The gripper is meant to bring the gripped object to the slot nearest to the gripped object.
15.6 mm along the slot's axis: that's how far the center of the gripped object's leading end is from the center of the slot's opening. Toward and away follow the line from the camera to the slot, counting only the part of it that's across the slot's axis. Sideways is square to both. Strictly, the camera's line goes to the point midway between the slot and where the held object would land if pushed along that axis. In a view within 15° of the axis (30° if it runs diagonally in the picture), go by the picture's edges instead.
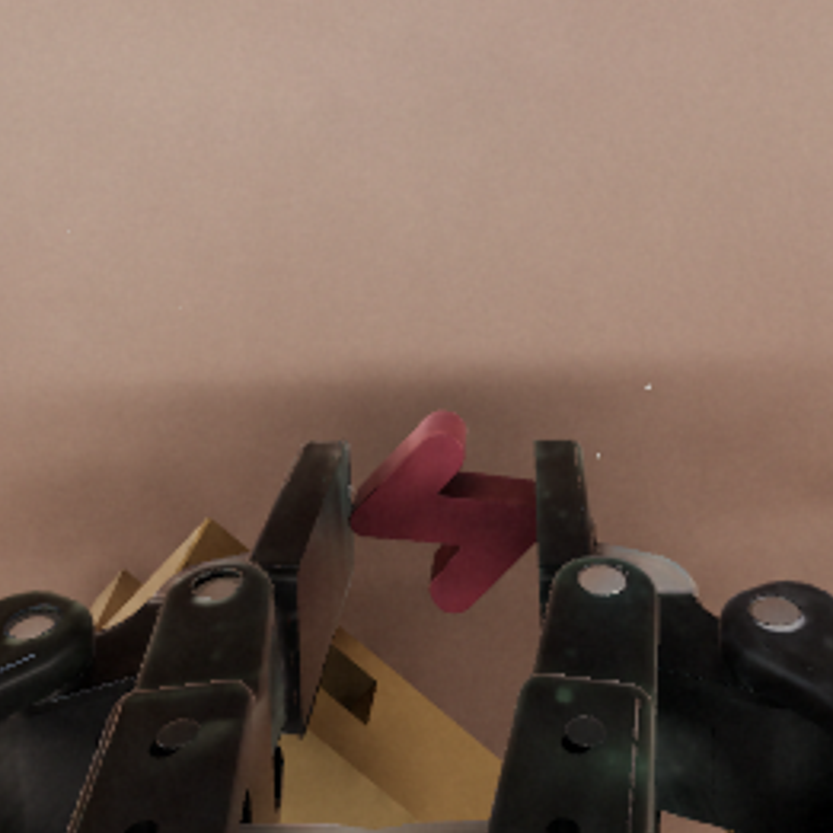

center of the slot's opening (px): [310, 652]
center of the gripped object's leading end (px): [401, 559]
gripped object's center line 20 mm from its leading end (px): [485, 471]
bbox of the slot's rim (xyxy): [238, 580, 377, 726]
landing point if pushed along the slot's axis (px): [336, 624]

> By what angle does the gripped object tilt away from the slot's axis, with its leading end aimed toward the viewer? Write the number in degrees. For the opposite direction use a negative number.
1

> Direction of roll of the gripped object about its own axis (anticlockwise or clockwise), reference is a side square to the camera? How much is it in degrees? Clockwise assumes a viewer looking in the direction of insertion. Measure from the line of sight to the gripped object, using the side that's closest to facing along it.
anticlockwise, 18 deg

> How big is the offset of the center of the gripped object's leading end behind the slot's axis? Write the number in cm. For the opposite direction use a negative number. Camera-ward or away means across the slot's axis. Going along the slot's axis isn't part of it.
0.95

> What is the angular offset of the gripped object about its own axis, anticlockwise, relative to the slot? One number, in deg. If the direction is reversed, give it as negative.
1
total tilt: 1 deg
